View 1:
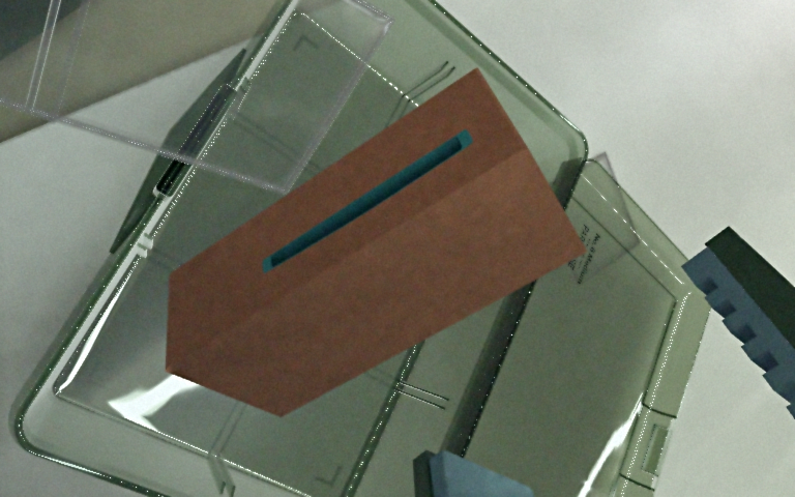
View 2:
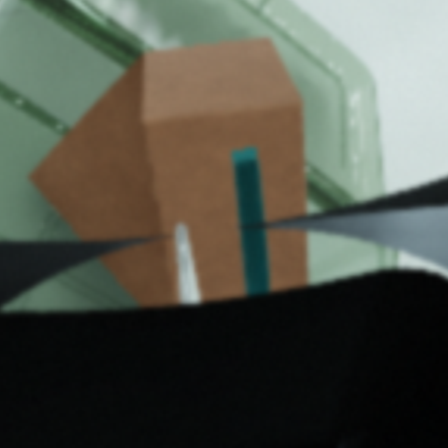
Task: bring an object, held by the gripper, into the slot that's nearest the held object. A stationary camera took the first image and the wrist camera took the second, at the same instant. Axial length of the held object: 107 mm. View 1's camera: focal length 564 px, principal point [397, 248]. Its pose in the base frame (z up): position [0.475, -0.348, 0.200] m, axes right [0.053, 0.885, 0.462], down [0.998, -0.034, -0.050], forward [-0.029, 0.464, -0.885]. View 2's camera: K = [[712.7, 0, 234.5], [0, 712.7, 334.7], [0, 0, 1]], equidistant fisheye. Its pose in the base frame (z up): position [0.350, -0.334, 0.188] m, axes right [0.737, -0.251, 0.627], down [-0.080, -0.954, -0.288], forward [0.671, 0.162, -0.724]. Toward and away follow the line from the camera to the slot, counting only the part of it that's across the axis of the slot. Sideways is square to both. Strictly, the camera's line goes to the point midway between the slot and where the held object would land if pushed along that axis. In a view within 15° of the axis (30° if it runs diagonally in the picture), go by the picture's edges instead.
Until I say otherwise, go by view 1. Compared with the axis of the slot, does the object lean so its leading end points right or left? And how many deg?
23° right
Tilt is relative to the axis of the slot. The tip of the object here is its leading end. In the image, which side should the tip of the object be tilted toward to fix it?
Left
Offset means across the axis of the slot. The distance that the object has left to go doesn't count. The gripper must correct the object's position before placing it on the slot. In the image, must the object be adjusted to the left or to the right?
To the left
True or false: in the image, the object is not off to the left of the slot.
True
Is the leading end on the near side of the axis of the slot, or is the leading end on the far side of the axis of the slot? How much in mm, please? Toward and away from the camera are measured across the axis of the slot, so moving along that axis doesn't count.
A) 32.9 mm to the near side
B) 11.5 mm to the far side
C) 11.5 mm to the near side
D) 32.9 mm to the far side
B
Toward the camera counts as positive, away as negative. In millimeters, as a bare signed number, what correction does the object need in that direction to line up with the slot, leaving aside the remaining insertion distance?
11.5
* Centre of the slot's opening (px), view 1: [360, 206]
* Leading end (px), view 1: [335, 115]
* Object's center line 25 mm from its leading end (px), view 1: [228, 72]
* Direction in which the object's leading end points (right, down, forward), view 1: [0.81, 0.22, 0.55]
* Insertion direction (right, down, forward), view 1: [0.51, 0.47, 0.72]
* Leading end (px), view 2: [193, 292]
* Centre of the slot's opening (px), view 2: [256, 267]
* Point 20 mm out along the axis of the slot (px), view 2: [268, 324]
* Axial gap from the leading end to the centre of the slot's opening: 14.3 mm
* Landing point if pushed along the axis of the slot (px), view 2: [189, 252]
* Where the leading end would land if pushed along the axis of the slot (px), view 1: [370, 153]
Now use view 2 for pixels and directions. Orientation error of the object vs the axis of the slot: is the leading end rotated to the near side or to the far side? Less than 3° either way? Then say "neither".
Near side
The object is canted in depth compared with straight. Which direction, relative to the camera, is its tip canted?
Toward the camera
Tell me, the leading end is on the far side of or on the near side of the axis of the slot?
Near side
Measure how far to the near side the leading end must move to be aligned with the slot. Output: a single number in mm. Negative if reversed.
-6.8
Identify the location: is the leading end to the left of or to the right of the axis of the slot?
Left
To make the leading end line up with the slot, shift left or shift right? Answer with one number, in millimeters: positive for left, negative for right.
-14.0
